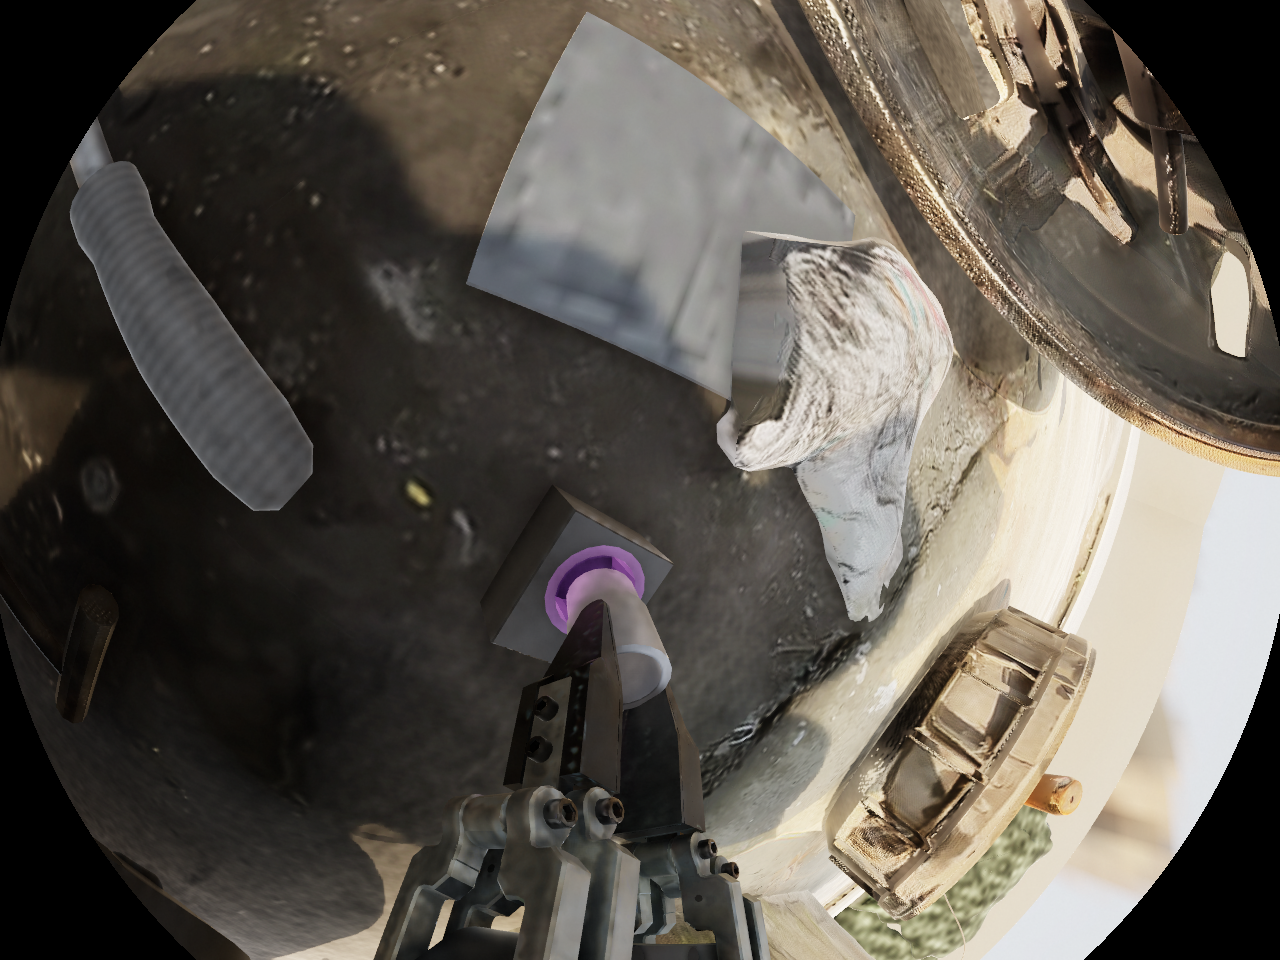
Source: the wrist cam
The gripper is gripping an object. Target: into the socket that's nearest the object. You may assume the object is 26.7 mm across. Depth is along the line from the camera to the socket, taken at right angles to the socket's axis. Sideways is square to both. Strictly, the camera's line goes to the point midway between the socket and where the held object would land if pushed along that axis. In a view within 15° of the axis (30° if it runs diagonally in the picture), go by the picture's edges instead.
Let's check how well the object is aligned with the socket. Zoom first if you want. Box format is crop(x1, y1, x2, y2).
crop(480, 540, 680, 740)
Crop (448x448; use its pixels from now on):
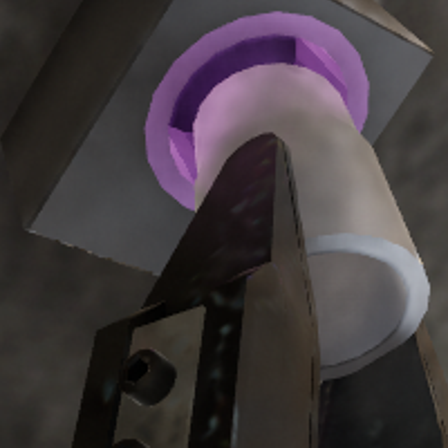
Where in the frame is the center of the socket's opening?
(261, 121)
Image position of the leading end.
(270, 128)
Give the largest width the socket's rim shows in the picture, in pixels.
190
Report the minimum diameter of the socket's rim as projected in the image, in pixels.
152
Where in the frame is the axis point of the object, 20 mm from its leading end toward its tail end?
(294, 211)
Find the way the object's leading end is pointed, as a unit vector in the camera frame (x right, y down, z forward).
[-0.24, -0.36, 0.90]
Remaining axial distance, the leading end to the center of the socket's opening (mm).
6.9 mm
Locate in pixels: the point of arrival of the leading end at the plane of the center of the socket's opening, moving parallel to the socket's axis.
(254, 107)
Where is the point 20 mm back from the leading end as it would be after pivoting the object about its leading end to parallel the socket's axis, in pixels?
(322, 198)
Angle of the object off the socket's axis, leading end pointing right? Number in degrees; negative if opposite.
12.2
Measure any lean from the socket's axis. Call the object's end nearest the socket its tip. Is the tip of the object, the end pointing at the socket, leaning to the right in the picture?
Yes
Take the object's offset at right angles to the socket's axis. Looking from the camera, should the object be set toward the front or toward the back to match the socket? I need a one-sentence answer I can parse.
It should be set toward the back.
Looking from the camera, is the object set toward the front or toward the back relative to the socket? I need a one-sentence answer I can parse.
It is set toward the front.
